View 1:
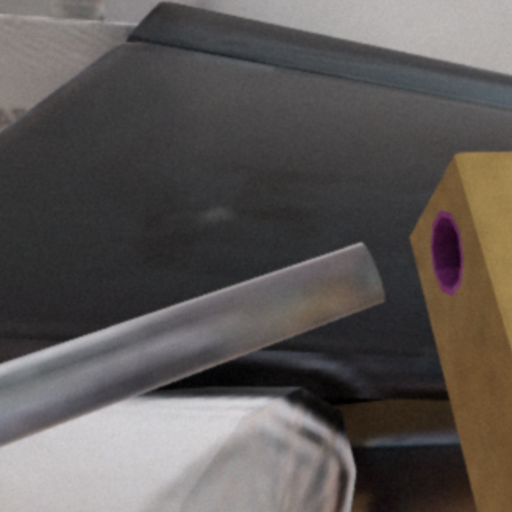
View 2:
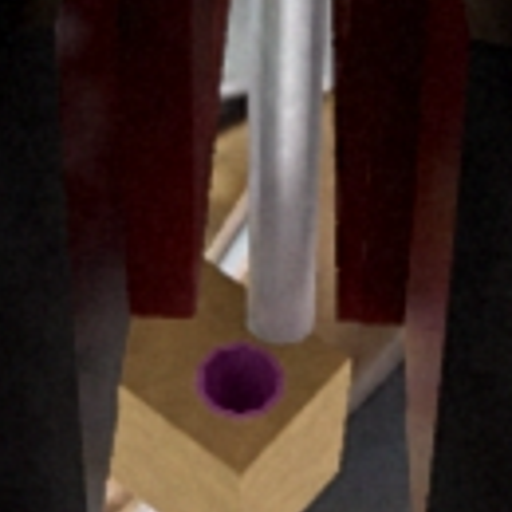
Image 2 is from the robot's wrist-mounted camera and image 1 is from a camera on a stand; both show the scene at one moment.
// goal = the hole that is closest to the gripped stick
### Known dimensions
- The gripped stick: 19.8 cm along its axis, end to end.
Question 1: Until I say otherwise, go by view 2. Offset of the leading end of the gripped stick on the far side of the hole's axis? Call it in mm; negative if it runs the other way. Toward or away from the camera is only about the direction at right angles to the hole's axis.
3.4
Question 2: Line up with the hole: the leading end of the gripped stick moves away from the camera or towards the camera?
Towards
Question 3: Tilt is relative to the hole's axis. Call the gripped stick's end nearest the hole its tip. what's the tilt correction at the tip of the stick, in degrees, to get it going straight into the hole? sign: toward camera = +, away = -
-15°
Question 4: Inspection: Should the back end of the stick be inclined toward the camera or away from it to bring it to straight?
The back end should be inclined 15° toward the camera.
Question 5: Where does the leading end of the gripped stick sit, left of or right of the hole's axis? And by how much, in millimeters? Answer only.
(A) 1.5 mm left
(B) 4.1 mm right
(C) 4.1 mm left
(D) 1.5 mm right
B
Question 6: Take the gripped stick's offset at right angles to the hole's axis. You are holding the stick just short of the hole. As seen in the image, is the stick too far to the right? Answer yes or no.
Yes
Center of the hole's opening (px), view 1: (446, 252)
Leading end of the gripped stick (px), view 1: (373, 271)
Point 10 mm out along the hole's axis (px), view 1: (355, 262)
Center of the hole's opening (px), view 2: (240, 380)
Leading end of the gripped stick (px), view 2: (280, 322)
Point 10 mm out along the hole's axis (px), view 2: (240, 333)
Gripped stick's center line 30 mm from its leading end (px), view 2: (286, 87)
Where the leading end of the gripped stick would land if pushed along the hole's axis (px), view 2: (279, 353)
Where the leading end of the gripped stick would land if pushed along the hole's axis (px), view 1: (430, 265)
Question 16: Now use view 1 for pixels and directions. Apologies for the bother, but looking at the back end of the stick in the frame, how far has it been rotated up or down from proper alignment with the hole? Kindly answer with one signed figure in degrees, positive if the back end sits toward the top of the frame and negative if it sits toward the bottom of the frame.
-14°
